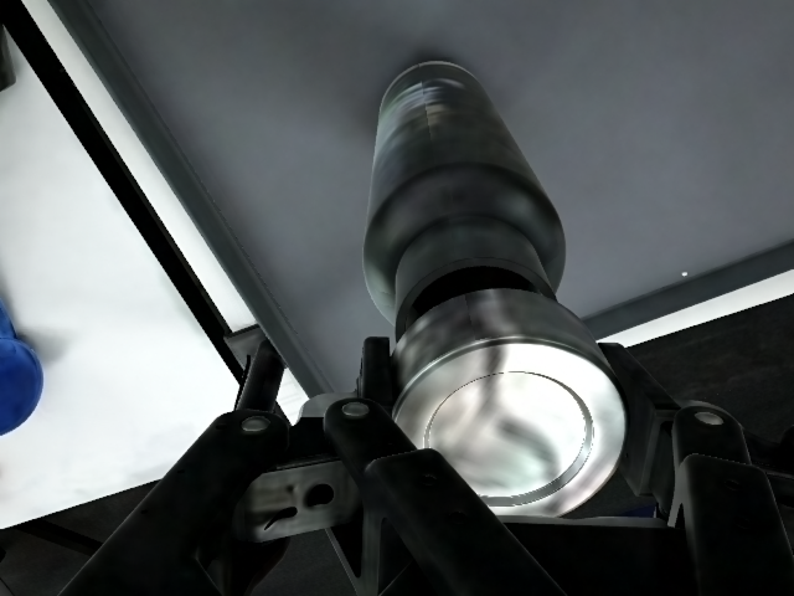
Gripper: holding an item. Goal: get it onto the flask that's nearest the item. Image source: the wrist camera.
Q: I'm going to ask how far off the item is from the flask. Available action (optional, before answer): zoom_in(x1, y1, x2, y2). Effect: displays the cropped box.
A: zoom_in(270, 160, 670, 560)
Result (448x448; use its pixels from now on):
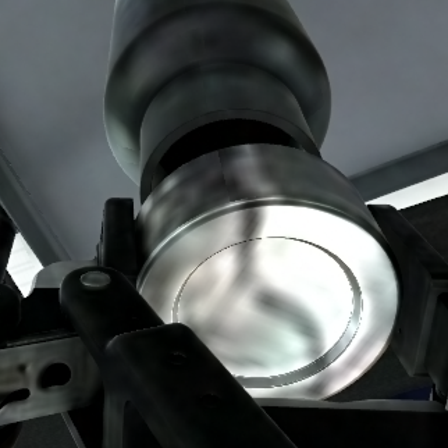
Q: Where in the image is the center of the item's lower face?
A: (249,251)
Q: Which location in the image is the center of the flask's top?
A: (232,192)
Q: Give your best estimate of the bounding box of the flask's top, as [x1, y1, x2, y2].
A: [139, 108, 327, 266]
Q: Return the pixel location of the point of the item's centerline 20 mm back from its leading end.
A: (264,306)
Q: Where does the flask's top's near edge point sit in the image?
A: (214,109)
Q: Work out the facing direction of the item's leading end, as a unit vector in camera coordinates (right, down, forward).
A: [-0.02, -0.44, 0.90]
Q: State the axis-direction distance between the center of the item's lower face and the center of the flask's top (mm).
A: 22.1 mm
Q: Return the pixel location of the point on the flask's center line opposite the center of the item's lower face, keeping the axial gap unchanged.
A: (243,243)
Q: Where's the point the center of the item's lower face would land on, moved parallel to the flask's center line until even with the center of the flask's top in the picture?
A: (237,199)
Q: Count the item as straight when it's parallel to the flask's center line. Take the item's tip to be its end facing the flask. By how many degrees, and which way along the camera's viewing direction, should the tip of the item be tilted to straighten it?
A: 2° toward the camera
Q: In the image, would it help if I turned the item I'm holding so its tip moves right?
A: Yes
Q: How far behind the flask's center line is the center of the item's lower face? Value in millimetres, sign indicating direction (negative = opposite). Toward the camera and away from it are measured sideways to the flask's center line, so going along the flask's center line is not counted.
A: +2.5
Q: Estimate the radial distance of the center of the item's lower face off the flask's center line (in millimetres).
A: 2.6 mm
